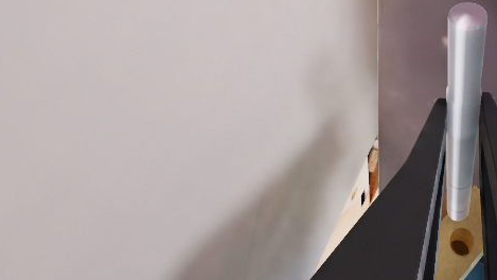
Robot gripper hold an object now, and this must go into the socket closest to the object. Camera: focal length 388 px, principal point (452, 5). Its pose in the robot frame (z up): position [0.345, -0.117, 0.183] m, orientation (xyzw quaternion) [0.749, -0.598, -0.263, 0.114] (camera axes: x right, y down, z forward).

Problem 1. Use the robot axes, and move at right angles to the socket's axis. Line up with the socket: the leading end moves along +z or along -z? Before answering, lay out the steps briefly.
Move right ≈ 6.4 mm, along [-0.01, -1.00, 0.05]
Move to the far side ≈ -8.4 mm, along [0.23, -0.05, -0.97]
z: 6.4 × 0.05 + -8.4 × -0.97 = 8.5 mm
Answer: +z

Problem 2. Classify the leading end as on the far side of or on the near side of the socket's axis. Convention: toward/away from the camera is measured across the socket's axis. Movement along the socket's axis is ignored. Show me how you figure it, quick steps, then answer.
Leading end at (458, 209), socket at (461, 241)
Gap along the axis ≈ 15.6 mm
Pushed straight in, it lands at (455, 219)
Its miss has a component of 17.9 px to the far side
Scale that way ≈ 2.13 px/mm
Offset = 17.9 / 2.13 = 8.4 mm
Answer: Far side

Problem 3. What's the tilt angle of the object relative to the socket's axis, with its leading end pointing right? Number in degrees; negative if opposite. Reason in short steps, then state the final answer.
Leading end at (458, 209)
50 mm back along its center line: (460, 166)
If it were straight, that would be at (469, 167)
The difference has a component of 8.9 px left
At about 2.51 px/mm, that's 8.9 / 2.51 = 3.5 mm
Its rear end leans asin(3.5 / 50) = 4° that way, so its leading end points right
Answer: 4

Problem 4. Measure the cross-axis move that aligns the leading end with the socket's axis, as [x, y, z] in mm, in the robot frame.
[-1.9, -6.0, 8.5]

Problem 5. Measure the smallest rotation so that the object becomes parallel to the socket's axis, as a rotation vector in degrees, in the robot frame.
[1, 1, -4]
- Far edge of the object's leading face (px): (461, 198)
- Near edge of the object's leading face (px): (454, 220)
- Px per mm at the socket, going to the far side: 2.2
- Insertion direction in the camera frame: [-0.08, 0.70, 0.71]
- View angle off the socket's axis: 15 deg
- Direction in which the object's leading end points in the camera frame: [-0.01, 0.71, 0.70]
